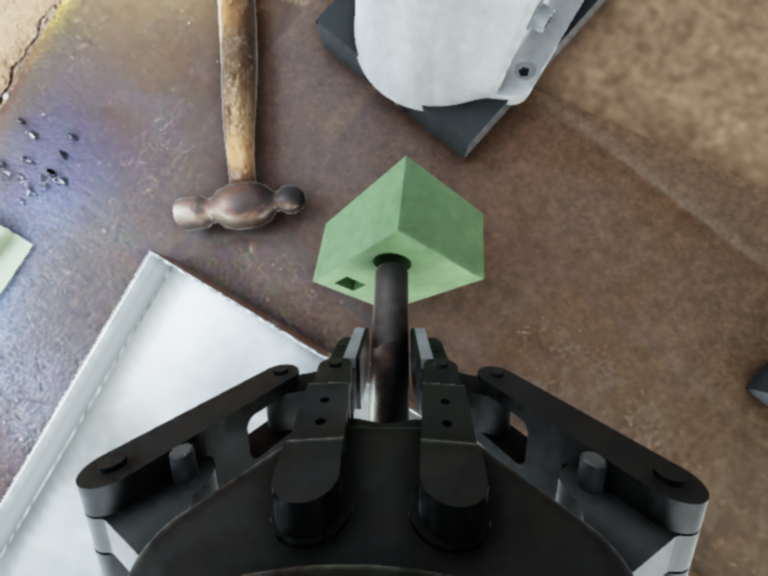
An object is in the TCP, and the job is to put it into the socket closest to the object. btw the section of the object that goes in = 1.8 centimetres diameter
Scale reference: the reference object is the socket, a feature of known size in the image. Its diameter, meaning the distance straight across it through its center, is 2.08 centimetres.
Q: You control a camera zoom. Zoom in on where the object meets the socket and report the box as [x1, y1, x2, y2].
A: [300, 200, 490, 390]
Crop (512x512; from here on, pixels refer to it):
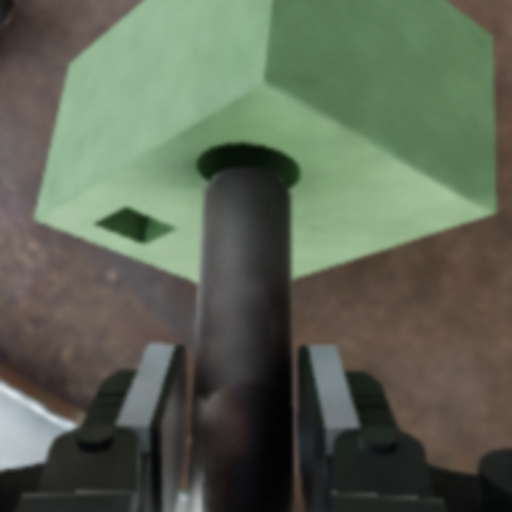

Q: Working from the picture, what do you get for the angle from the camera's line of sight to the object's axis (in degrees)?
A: 63

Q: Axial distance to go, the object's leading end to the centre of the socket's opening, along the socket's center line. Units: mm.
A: 0.9 mm

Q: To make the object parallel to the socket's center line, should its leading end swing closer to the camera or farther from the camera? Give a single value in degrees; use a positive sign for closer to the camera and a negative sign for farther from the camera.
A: -1

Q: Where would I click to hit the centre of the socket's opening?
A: [248, 170]

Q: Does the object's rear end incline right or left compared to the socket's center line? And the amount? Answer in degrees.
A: 5 degrees right

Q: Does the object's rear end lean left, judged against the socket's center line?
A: No

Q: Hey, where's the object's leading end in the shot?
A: [247, 184]

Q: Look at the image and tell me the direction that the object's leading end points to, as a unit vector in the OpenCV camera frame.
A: [0.03, -0.92, 0.40]

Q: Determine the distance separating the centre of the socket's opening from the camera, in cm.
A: 17.0 cm

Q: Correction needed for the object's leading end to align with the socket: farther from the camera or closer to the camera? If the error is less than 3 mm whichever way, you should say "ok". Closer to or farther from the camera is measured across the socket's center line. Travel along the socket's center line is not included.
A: Closer

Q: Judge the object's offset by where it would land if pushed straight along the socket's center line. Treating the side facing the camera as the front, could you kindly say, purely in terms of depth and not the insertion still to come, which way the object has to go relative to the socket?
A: Toward the front

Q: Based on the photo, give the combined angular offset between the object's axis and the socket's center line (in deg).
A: 5
